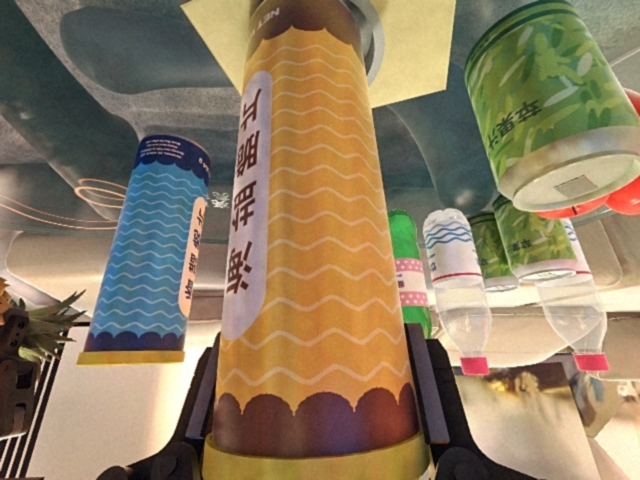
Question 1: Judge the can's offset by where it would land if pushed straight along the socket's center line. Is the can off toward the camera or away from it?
toward
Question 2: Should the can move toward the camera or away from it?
away
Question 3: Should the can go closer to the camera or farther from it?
Farther
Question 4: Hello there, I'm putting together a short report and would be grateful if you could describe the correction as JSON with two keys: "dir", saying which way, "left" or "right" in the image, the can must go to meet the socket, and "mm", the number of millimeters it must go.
{"dir": "right", "mm": 7.7}
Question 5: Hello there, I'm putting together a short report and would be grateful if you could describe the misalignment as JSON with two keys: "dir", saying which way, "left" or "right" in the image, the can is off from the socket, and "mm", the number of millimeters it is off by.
{"dir": "left", "mm": 7.7}
